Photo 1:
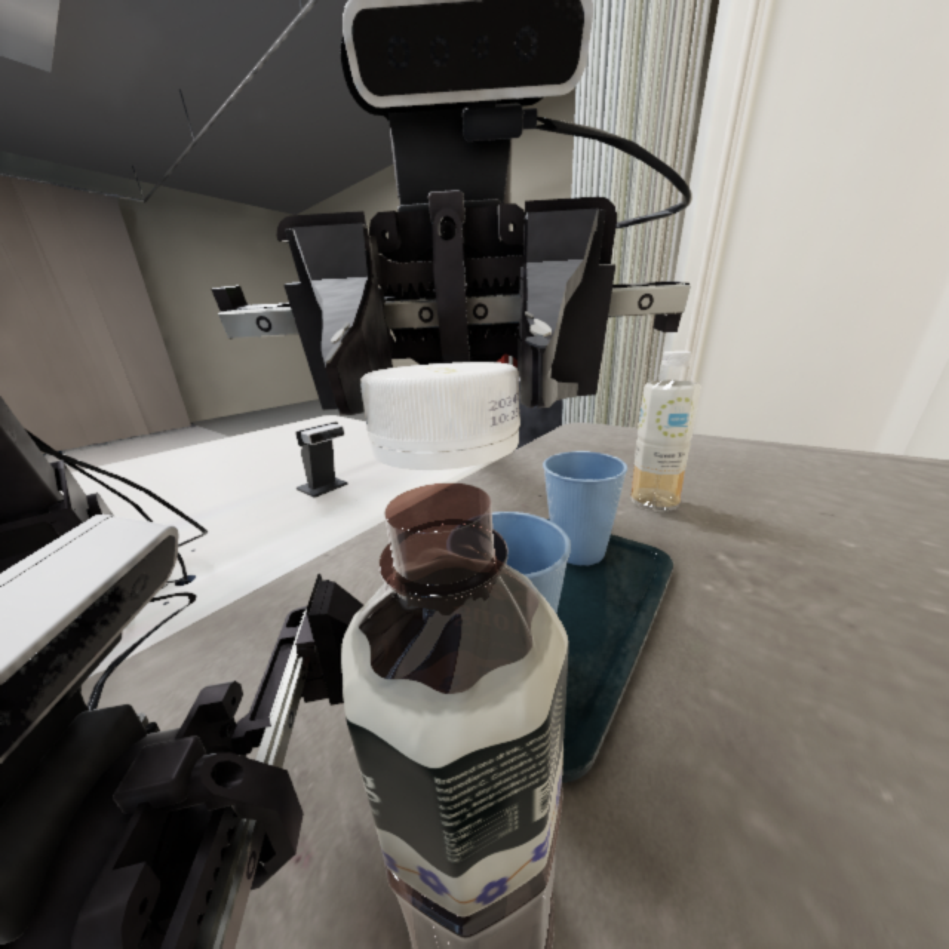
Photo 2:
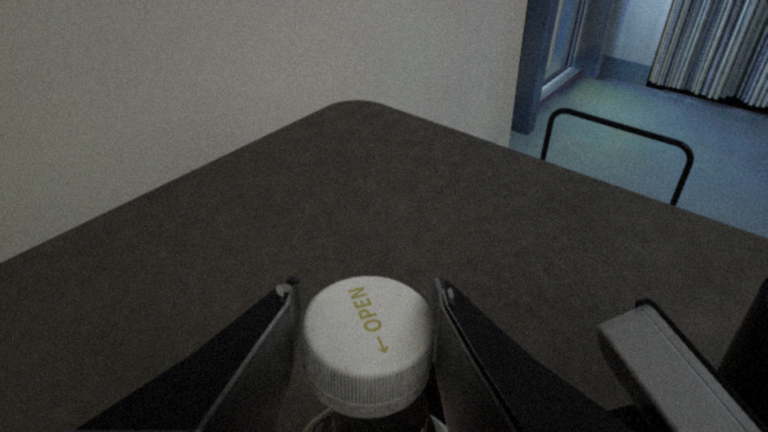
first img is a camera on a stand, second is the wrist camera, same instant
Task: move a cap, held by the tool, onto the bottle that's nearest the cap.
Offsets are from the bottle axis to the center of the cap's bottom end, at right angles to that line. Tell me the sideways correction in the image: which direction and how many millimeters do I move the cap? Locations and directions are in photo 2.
Right, 3.4 mm
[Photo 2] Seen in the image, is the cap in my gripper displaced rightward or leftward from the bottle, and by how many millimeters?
Leftward, 3.4 mm
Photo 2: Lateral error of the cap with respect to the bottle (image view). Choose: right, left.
Left
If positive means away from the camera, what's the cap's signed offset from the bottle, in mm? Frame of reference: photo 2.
+2.1 mm
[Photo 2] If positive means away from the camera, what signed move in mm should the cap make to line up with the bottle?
-2.1 mm
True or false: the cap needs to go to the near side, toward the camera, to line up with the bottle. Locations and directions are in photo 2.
True
